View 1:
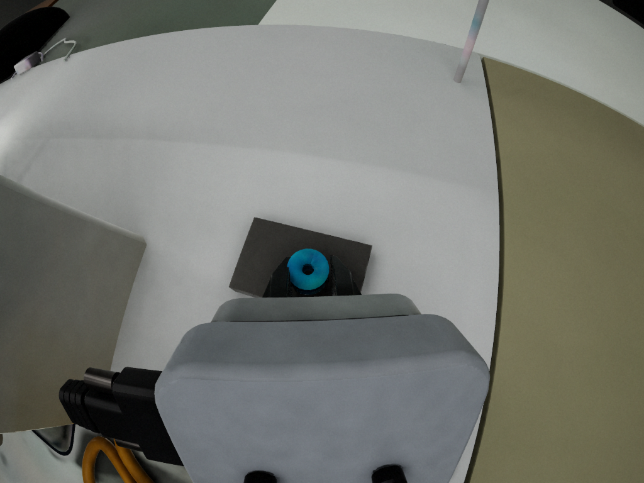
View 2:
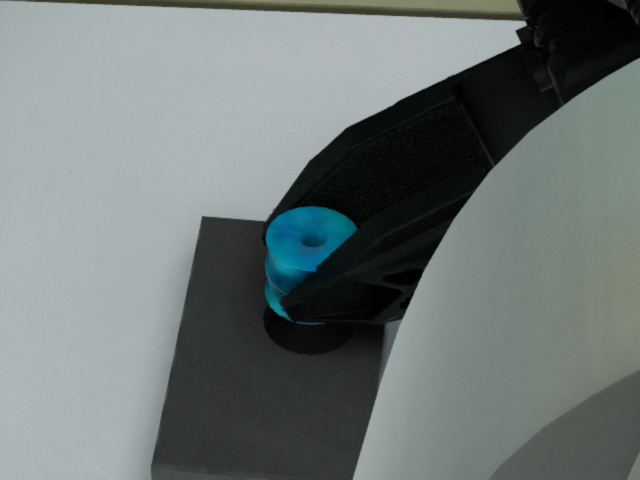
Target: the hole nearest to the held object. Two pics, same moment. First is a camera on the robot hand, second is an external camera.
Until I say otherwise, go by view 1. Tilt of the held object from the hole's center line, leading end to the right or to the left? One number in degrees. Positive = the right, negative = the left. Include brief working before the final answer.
Leading end at [308, 275]
10 mm back along its center line: [308, 271]
If it were straight, that would be at [306, 270]
The difference has a component of 1.4 px to the right
At about 1.98 px/mm, that's 1.4 / 1.98 = 0.7 mm
Its upper end leans asin(0.7 / 10) = 4° that way, so its leading end points to the left
=> -4
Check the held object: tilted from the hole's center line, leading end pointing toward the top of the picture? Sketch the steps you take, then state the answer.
Leading end at [308, 275]
10 mm back along its center line: [308, 271]
If it were straight, that would be at [306, 270]
The difference has a component of 0.8 px toward the bottom of the picture
At about 1.92 px/mm, that's 0.8 / 1.92 = 0.4 mm
Its upper end leans asin(0.4 / 10) = 2° that way, so its leading end points toward the top of the picture
=> yes
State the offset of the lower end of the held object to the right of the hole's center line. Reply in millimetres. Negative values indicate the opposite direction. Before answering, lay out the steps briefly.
Leading end at [308, 275], hole at [310, 279]
Gap along the axis ≈ 9.2 mm
Pushed straight in, it lands at [310, 279]
Its miss has a component of 0.2 px to the left
Scale that way ≈ 1.77 px/mm
Offset = 0.2 / 1.77 = 0.1 mm
=> -0.1
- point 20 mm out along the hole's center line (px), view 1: [306, 270]
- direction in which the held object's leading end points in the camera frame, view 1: [-0.02, 0.31, 0.95]
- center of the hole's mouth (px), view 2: [310, 318]
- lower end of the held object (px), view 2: [310, 291]
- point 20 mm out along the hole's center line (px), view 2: [310, 258]
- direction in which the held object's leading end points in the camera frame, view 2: [-0.03, 0.73, 0.68]
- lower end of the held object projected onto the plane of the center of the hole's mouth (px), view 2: [311, 318]
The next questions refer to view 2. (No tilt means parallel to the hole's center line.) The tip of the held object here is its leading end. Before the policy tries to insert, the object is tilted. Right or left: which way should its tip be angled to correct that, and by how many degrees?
Right, 2 degrees
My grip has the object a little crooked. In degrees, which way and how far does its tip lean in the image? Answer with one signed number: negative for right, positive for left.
2°
